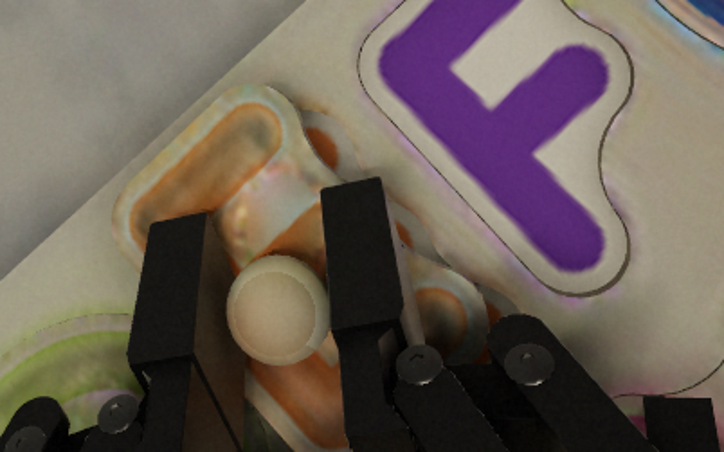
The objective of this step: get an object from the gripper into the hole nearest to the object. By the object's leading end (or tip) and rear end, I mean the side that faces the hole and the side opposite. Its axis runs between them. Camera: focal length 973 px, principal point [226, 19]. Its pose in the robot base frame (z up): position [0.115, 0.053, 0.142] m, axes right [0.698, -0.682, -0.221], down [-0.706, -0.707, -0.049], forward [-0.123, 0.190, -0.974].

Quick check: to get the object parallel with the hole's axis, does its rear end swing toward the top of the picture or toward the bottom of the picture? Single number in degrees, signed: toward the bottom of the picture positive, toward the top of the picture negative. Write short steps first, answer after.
Leading end at [294, 267]
10 mm back along its center line: [281, 278]
If it were straight, that would be at [281, 283]
The difference has a component of 5.1 px toward the top of the picture
At about 8.4 px/mm, that's 5.1 / 8.4 = 0.6 mm
Its rear end leans asin(0.6 / 10) = 3° that way, so its leading end points toward the bottom of the picture
Answer: 3
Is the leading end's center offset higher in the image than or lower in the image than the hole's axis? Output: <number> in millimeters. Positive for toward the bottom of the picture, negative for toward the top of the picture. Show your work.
Leading end at [294, 267], hole at [341, 286]
Gap along the axis ≈ 8.4 mm
Pushed straight in, it lands at [303, 255]
Its miss has a component of 29.4 px toward the top of the picture
Scale that way ≈ 7.32 px/mm
Offset = 29.4 / 7.32 = 4.0 mm
Answer: -4.0
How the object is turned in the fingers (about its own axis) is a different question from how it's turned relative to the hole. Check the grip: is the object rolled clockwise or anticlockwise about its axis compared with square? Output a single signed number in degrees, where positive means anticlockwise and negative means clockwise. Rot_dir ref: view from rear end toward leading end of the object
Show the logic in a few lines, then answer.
Across its leading end, its midline runs from [176, 140] to [422, 404]
Square in the fingers, that would run from [256, 95] to [334, 448]
So it's rolled about 32° anticlockwise
Answer: 32
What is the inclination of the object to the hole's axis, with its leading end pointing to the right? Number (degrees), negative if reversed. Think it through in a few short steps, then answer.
Leading end at [294, 267]
10 mm back along its center line: [281, 278]
If it were straight, that would be at [281, 283]
The difference has a component of 0.2 px to the left
At about 8.21 px/mm, that's 0.2 / 8.21 = 0.0 mm
Its rear end leans asin(0.0 / 10) = 0° that way
Answer: 0
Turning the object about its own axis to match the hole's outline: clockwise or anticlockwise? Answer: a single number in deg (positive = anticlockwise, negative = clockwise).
-1
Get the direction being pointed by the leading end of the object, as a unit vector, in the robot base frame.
[-0.04, -0.04, -1.00]
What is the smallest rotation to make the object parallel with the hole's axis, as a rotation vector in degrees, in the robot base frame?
[3, -2, 0]
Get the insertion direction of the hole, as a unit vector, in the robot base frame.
[0.00, 0.00, -1.00]
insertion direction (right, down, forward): [0.22, 0.05, 0.97]
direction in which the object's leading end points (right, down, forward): [0.22, 0.11, 0.97]
